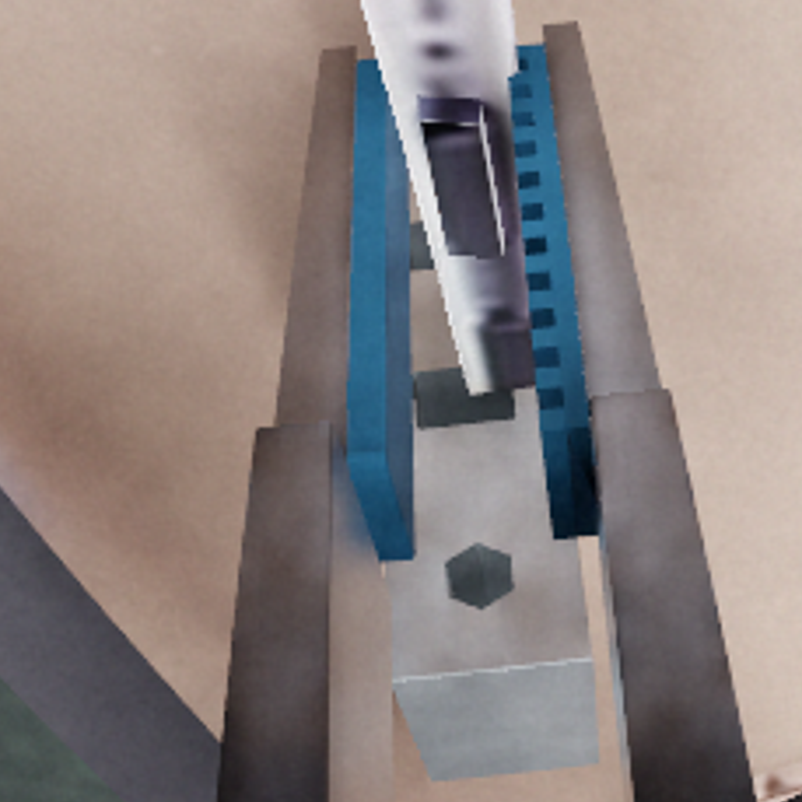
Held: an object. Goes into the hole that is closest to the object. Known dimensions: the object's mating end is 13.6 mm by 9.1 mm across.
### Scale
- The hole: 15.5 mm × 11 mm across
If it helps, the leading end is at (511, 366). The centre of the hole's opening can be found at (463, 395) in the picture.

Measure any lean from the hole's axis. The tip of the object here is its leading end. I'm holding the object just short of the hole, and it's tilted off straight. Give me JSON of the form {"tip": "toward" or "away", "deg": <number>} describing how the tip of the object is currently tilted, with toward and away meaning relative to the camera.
{"tip": "away", "deg": 14}

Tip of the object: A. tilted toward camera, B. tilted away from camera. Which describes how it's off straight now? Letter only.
B

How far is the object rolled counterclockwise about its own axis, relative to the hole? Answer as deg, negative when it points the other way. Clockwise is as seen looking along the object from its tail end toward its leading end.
-1
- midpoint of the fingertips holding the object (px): (458, 104)
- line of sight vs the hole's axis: 35°
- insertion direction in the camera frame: [0.09, 0.58, 0.81]
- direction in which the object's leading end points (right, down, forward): [0.07, 0.37, 0.93]
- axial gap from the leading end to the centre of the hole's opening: 5.7 mm
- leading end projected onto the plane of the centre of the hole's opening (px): (513, 387)
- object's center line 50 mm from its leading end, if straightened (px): (479, 134)
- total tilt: 14°
